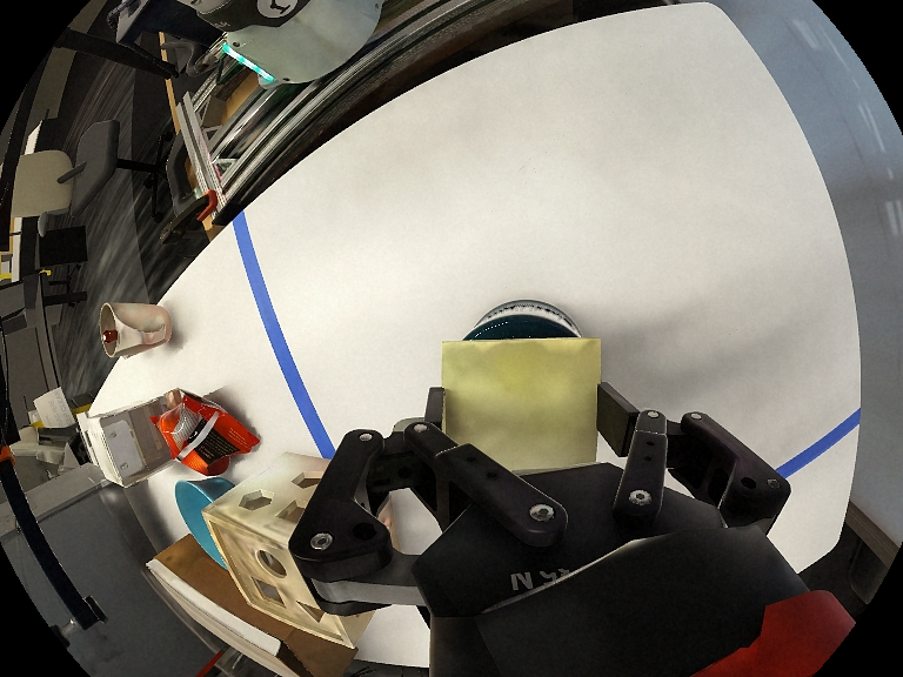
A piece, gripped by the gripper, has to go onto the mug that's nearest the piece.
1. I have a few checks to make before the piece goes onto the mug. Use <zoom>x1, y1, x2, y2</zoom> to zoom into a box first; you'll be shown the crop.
<zoom>410, 210, 670, 470</zoom>
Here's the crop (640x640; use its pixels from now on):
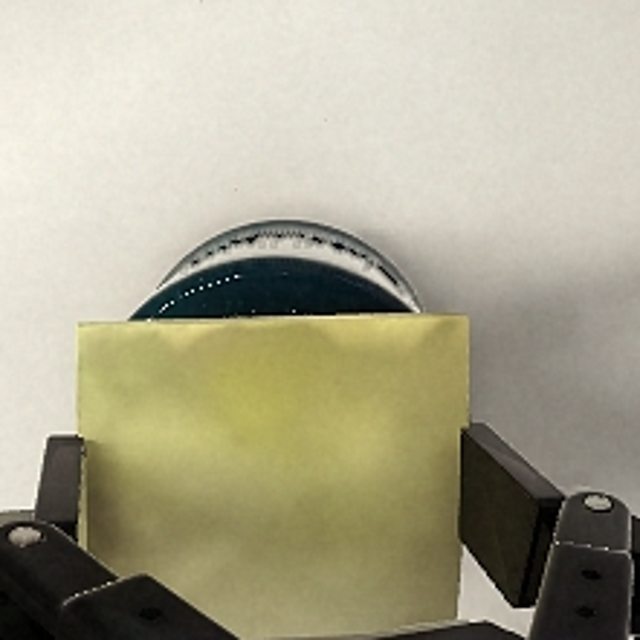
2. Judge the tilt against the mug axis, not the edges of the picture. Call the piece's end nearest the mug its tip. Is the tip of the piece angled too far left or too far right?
Too far left
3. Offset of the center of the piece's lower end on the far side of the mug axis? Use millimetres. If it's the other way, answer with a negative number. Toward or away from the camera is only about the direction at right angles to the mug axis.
0
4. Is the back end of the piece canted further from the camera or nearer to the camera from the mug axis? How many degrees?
12.2° nearer
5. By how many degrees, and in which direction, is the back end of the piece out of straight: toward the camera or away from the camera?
12.2°, toward the camera
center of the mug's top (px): (272, 463)
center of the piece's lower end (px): (266, 509)
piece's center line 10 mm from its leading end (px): (275, 519)
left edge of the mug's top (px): (79, 435)
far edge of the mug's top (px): (245, 632)
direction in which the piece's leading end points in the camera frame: [0.03, 0.02, 1.00]
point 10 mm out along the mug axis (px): (269, 478)
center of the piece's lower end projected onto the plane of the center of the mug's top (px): (273, 462)
